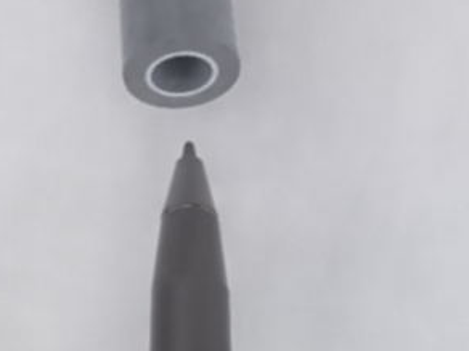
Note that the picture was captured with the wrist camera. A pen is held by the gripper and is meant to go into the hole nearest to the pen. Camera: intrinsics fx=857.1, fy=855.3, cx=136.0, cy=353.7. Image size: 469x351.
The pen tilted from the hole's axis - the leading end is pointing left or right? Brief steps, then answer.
Leading end at (189, 142)
20 mm back along its center line: (189, 281)
If it were straight, that would be at (202, 291)
The difference has a component of 11.4 px left
At about 8.69 px/mm, that's 11.4 / 8.69 = 1.3 mm
Its rear end leans asin(1.3 / 20) = 4° that way, so its leading end points right
Final answer: Right
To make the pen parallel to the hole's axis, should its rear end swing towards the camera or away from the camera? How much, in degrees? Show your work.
If it were straight, the pen would be seen about 59° from end-on
It's seen about 50° from end-on
Its rear end leans 59 - 50 = 9° towards the camera, so its leading end points away from the camera
Final answer: Away, 9°
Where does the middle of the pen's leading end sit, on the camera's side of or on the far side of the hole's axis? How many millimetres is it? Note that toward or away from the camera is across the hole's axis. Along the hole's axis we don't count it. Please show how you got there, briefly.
Leading end at (189, 142), hole at (181, 74)
Gap along the axis ≈ 11.8 mm
Pushed straight in, it lands at (181, 61)
Its miss has a component of 13.3 px towards the camera
Scale that way ≈ 4.72 px/mm
Offset = 13.3 / 4.72 = 2.8 mm
Final answer: Camera's side, 2.8 mm
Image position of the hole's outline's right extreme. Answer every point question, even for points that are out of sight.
(212, 71)
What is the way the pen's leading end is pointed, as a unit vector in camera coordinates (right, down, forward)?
[0.02, -0.90, 0.43]
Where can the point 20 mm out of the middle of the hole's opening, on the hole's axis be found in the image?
(193, 212)
